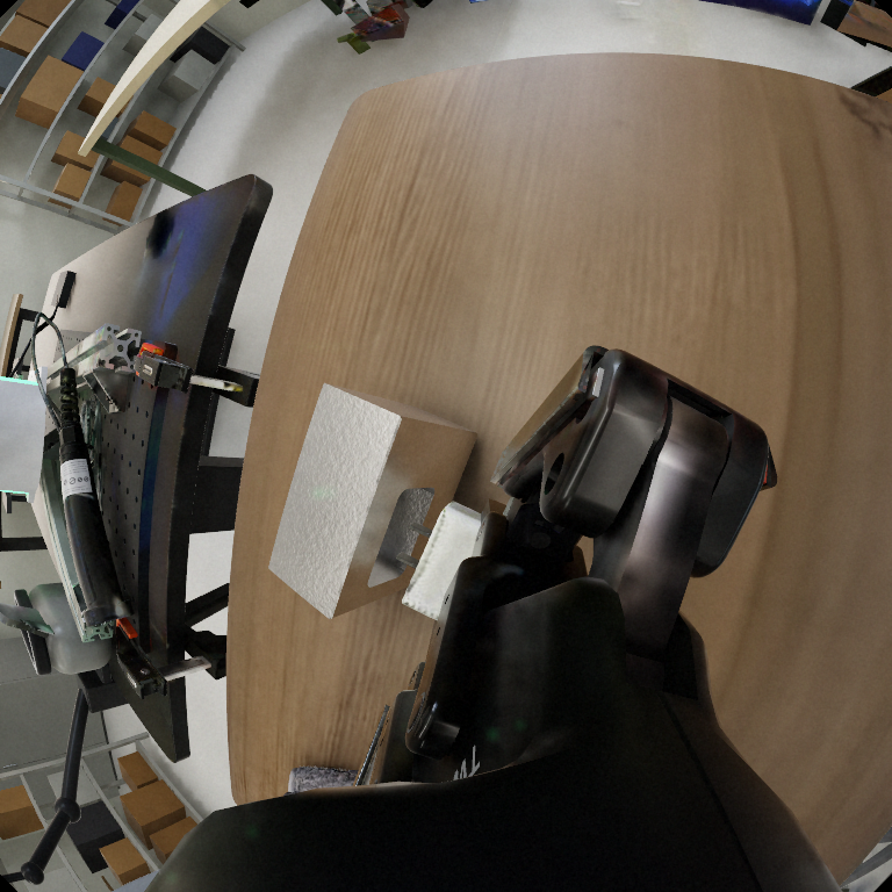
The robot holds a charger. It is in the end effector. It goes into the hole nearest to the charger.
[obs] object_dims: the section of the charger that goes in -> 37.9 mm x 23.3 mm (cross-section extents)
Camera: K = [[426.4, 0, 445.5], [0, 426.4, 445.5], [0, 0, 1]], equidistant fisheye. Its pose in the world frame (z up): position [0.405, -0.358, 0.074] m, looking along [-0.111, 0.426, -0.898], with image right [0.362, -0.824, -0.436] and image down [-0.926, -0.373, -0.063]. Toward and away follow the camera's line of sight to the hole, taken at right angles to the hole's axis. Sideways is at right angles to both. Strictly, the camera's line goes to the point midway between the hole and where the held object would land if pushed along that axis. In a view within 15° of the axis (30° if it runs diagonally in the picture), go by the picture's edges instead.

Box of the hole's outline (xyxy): [365, 486, 437, 589]
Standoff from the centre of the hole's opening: 6.0 mm
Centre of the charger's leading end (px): [404, 540]
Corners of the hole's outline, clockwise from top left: [401, 489], [437, 486], [403, 575], [365, 589]
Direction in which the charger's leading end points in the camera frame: [-0.90, -0.40, 0.16]

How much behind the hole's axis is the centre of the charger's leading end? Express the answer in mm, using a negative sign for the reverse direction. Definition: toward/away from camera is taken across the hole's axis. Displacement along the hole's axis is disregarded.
-9.9

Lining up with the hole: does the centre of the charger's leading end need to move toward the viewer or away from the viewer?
Away
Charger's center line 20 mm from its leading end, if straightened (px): [451, 567]

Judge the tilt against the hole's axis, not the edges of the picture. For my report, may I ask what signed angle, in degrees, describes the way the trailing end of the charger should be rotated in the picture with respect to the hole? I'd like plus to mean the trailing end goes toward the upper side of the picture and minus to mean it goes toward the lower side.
-4°

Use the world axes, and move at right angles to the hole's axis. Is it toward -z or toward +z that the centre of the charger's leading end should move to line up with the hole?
-z

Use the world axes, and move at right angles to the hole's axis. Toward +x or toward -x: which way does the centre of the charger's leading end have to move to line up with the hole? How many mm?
-x, 3.2 mm

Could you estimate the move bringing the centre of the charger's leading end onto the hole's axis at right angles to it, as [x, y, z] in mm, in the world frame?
[-3.2, 0.0, -9.4]

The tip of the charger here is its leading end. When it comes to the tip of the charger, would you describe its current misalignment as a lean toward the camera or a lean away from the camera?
Toward
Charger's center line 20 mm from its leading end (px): [455, 564]
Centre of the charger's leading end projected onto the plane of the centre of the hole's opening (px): [391, 532]

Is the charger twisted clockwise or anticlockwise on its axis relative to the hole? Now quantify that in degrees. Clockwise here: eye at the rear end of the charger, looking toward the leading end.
Clockwise, 2°

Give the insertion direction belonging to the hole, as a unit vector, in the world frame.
[0.00, 1.00, 0.00]
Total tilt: 16°
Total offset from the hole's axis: 9.9 mm
